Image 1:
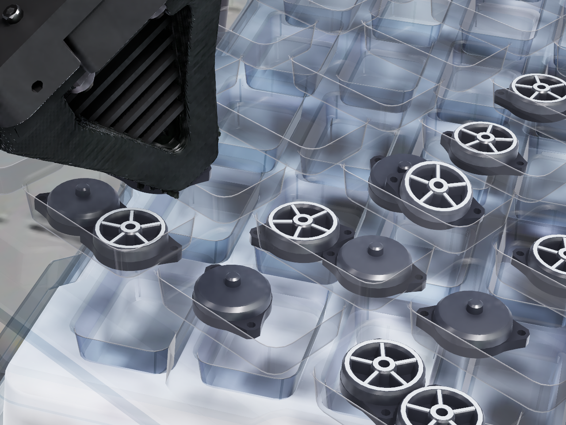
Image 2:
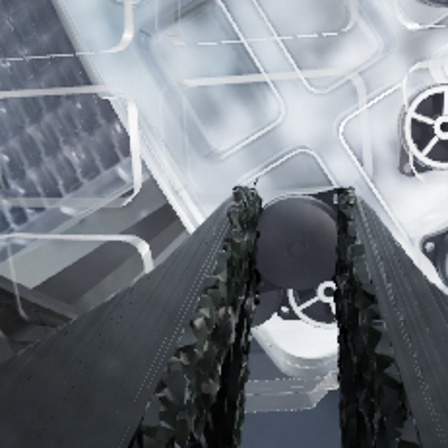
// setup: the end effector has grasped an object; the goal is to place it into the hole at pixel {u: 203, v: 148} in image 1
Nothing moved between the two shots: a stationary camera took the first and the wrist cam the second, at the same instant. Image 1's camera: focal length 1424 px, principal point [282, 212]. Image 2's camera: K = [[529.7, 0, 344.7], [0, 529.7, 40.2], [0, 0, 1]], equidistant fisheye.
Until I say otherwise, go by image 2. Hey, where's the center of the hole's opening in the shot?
[266, 138]
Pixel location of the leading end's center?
[297, 239]
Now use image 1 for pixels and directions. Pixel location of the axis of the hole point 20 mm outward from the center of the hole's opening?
[204, 82]
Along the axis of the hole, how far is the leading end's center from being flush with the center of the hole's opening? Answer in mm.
3 mm
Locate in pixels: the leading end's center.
[158, 173]
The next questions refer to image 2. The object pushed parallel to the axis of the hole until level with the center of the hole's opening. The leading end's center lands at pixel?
[297, 235]
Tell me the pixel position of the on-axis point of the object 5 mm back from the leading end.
[297, 244]
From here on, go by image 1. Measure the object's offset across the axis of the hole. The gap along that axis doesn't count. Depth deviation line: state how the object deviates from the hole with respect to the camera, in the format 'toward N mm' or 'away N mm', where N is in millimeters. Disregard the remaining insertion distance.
toward 17 mm
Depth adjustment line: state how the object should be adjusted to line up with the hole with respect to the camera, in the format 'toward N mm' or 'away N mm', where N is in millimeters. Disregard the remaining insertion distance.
away 17 mm
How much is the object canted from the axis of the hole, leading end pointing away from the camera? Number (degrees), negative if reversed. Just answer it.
-1
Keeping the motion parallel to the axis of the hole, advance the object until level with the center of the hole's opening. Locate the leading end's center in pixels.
[158, 184]
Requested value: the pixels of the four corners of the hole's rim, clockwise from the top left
[113, 135], [185, 101], [295, 161], [224, 200]
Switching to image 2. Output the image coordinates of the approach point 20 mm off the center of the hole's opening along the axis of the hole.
[257, 144]
